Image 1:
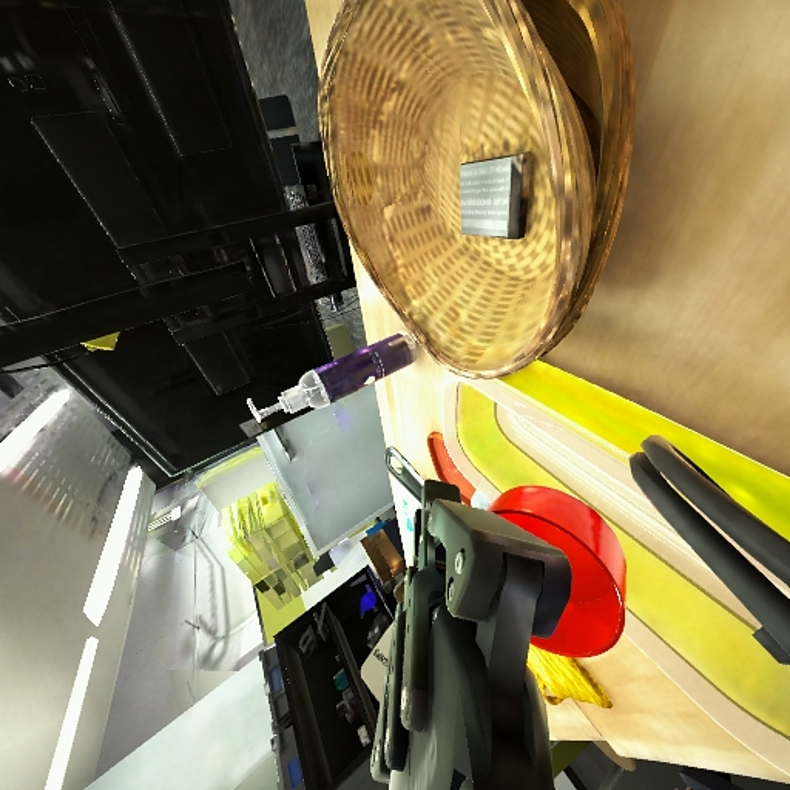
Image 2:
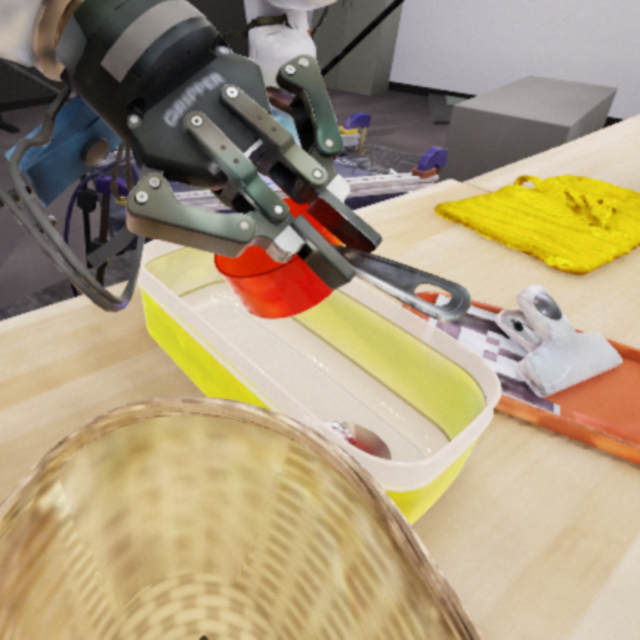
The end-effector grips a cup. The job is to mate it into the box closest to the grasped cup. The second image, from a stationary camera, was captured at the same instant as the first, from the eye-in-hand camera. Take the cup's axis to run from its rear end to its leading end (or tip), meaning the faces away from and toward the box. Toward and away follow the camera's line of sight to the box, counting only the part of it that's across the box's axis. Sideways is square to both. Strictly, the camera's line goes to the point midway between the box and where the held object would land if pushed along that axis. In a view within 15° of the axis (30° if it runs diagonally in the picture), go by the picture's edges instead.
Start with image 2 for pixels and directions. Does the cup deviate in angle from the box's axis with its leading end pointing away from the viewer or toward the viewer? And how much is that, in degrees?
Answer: 10° away

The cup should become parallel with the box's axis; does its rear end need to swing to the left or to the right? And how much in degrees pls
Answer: 29° right
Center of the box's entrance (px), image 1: (571, 523)
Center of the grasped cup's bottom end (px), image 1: (548, 542)
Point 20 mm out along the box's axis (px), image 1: (549, 543)
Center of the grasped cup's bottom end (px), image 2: (293, 277)
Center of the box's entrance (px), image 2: (289, 304)
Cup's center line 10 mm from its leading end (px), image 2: (286, 265)
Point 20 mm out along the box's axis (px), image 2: (292, 277)
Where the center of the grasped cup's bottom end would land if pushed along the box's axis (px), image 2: (289, 304)
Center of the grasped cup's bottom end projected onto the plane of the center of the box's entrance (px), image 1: (570, 522)
